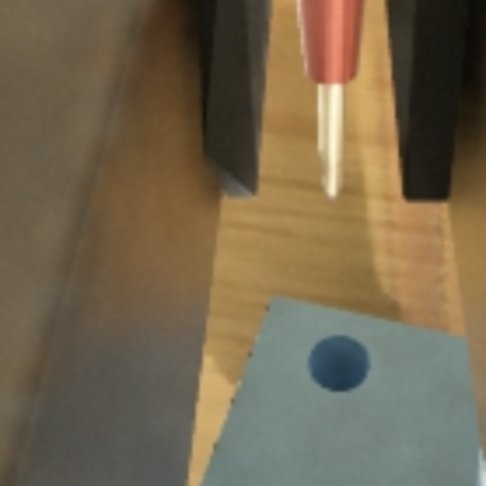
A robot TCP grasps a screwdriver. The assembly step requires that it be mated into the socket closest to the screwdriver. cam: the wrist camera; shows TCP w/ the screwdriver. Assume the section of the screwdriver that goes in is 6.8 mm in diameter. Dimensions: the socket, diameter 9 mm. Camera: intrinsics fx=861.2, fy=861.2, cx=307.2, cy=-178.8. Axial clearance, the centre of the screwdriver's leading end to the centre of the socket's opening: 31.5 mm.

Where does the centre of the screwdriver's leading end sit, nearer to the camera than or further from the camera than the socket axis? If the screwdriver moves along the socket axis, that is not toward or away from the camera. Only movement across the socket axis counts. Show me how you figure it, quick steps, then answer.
Leading end at (332, 201), socket at (339, 362)
Gap along the axis ≈ 31.5 mm
Pushed straight in, it lands at (338, 382)
Its miss has a component of 20.2 px nearer to the camera
Scale that way ≈ 6.44 px/mm
Offset = 20.2 / 6.44 = 3.1 mm
So: nearer
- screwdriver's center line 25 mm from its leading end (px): (331, 30)
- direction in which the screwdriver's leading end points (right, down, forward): [0.01, 0.96, 0.29]
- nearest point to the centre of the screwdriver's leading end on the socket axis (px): (333, 183)
